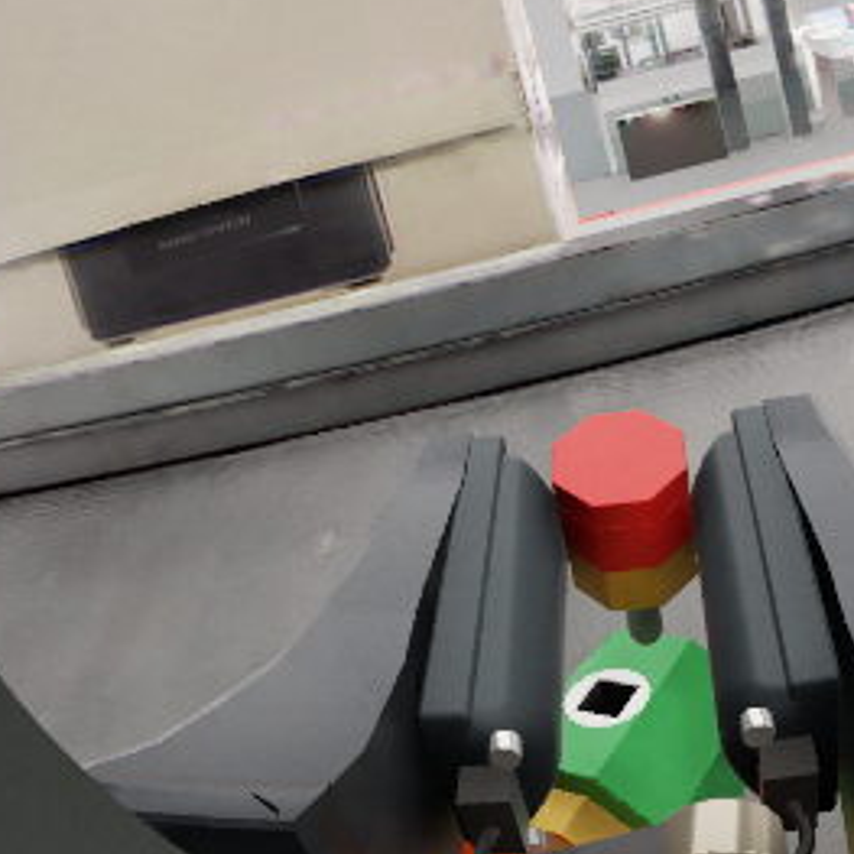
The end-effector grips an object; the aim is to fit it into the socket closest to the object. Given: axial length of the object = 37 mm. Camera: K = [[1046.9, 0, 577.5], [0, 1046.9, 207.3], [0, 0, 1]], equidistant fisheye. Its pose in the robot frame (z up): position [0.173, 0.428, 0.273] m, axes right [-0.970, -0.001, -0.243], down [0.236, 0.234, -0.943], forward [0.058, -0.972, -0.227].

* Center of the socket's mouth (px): (607, 697)
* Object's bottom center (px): (647, 636)
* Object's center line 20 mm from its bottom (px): (632, 547)
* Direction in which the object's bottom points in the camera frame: [0.14, 0.86, 0.50]
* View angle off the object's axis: 36°
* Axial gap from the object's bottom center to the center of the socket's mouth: 9.9 mm
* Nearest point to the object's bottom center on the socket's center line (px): (591, 647)
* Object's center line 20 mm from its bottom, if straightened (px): (615, 522)
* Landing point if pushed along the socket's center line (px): (661, 687)

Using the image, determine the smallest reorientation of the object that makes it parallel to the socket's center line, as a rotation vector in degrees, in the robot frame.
[17, 6, 0]

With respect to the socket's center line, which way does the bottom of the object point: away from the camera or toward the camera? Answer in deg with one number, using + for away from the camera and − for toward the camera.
+17

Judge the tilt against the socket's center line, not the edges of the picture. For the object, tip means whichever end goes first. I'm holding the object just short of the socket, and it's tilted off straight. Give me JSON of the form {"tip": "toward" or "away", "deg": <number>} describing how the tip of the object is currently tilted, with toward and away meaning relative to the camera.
{"tip": "away", "deg": 17}

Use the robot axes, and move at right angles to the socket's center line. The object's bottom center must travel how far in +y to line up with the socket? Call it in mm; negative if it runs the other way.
-0.1

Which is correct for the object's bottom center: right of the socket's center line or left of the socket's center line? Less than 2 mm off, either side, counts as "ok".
Right

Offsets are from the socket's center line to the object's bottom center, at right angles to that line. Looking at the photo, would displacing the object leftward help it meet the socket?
Yes

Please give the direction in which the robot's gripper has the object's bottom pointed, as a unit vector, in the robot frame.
[0.10, -0.29, -0.95]

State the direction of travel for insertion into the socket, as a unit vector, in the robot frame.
[0.00, 0.00, -1.00]
